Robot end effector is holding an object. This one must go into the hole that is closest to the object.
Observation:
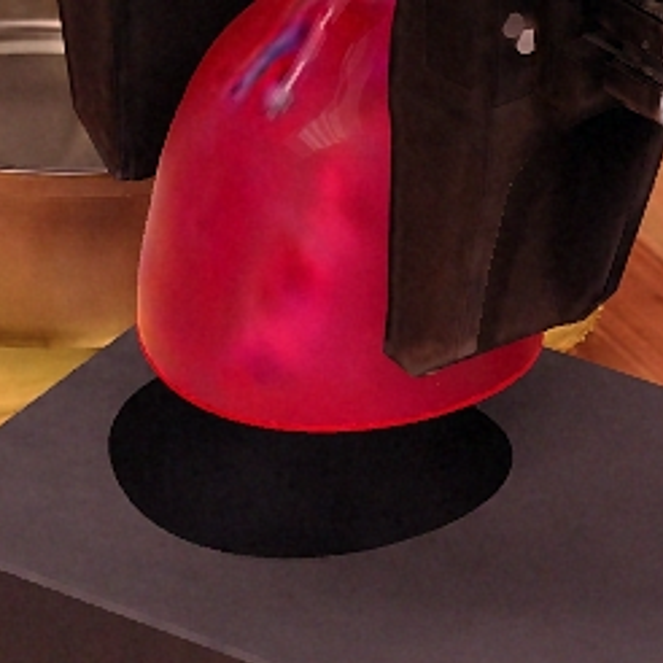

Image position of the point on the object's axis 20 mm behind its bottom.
[346, 162]

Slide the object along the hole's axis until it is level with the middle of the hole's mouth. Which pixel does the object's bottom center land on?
[332, 473]

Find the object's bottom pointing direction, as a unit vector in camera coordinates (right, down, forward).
[-0.04, 0.85, 0.52]

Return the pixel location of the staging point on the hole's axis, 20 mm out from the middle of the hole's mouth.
[313, 290]

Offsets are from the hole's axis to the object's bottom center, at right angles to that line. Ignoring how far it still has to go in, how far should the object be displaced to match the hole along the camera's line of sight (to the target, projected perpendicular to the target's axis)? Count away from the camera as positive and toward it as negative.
+4.1 mm

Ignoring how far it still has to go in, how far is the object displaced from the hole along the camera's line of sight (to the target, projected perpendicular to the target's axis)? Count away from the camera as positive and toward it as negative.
-4.1 mm

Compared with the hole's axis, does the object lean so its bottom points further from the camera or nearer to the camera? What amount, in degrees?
0°

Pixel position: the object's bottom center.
[338, 330]

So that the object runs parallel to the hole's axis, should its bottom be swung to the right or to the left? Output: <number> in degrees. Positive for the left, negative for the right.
0

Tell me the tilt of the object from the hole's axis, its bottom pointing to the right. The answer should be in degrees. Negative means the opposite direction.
0

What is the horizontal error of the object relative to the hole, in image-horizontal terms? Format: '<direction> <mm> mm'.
right 2.8 mm

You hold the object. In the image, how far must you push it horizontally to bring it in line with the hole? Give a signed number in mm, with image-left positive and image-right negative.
+2.8 mm

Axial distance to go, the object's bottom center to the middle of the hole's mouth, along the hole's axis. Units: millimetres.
17.6 mm

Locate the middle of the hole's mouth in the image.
[307, 451]

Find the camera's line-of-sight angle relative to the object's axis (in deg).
60°
